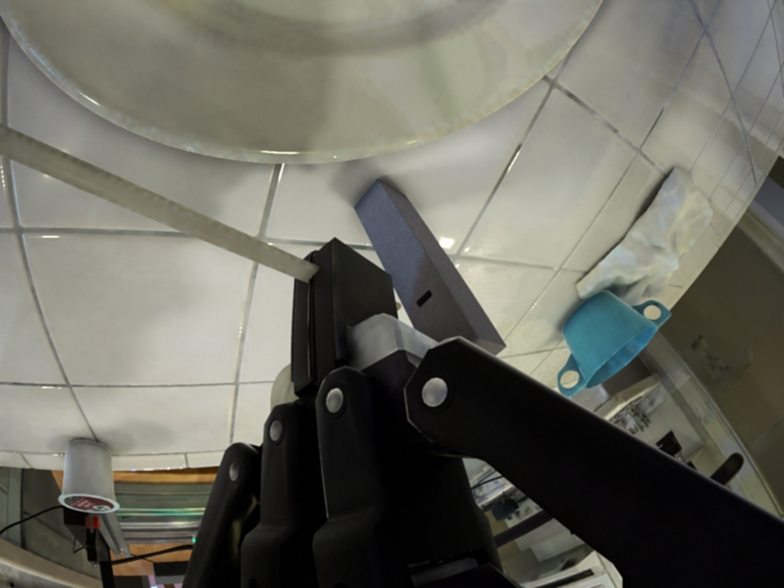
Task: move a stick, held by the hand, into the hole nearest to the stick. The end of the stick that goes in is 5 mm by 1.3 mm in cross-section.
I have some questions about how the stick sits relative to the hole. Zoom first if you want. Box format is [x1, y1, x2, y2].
[340, 260, 440, 360]
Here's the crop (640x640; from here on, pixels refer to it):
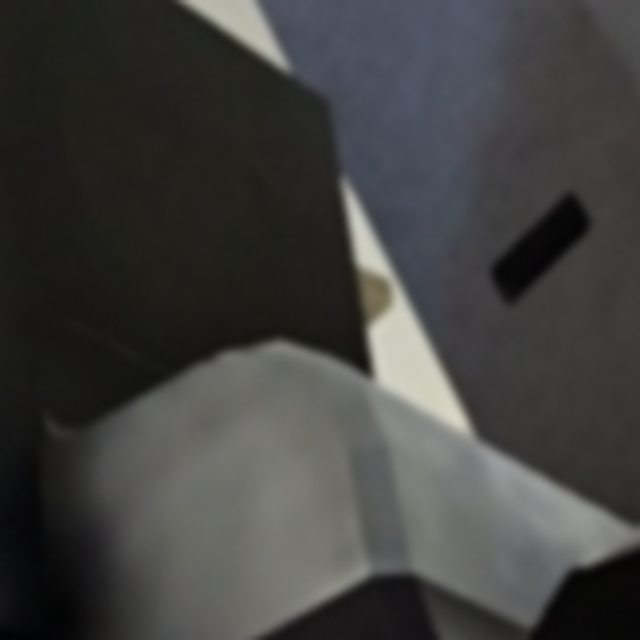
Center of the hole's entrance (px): (539, 248)
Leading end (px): (360, 320)
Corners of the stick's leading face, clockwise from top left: (319, 344), (392, 276), (403, 296), (329, 363)
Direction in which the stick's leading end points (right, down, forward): [0.61, 0.28, 0.75]
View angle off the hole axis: 42°

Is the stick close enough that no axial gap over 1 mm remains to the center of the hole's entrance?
No
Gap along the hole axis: 13 mm
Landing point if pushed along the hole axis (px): (532, 373)

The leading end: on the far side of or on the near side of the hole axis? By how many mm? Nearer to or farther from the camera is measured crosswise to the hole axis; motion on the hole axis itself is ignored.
2 mm to the near side

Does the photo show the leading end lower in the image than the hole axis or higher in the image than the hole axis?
Lower

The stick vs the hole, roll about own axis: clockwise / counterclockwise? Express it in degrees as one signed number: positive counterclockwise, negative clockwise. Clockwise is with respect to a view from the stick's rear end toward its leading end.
2

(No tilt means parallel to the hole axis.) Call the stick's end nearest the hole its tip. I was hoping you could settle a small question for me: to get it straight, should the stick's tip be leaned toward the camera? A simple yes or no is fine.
Yes

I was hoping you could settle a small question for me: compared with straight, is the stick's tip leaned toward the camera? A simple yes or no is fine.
No
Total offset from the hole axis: 6 mm
